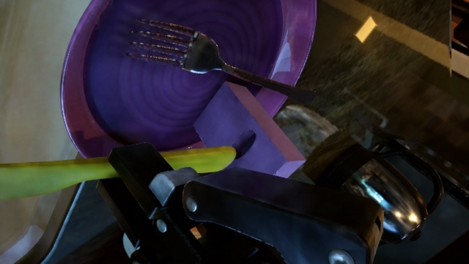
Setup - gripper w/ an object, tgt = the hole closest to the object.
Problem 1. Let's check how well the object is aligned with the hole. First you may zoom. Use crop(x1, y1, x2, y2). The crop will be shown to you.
crop(180, 60, 310, 190)
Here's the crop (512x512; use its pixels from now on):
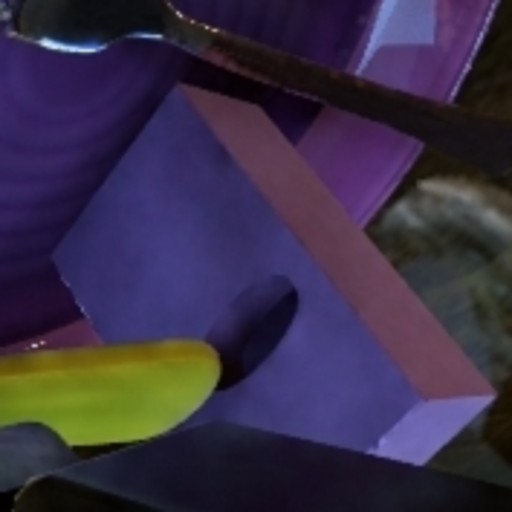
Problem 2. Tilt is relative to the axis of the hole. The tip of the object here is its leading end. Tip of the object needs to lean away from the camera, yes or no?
Yes
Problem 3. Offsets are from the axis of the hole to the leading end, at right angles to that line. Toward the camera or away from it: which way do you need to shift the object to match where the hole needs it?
Toward
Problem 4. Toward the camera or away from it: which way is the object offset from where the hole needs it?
Away
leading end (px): (205, 387)
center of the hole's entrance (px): (245, 333)
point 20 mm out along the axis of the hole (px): (173, 332)
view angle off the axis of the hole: 37°
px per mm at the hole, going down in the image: 5.5
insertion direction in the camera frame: [0.63, 0.05, 0.77]
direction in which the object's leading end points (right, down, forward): [0.68, 0.02, 0.73]
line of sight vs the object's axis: 44°
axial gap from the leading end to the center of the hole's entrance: 9.7 mm
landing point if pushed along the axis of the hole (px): (239, 385)
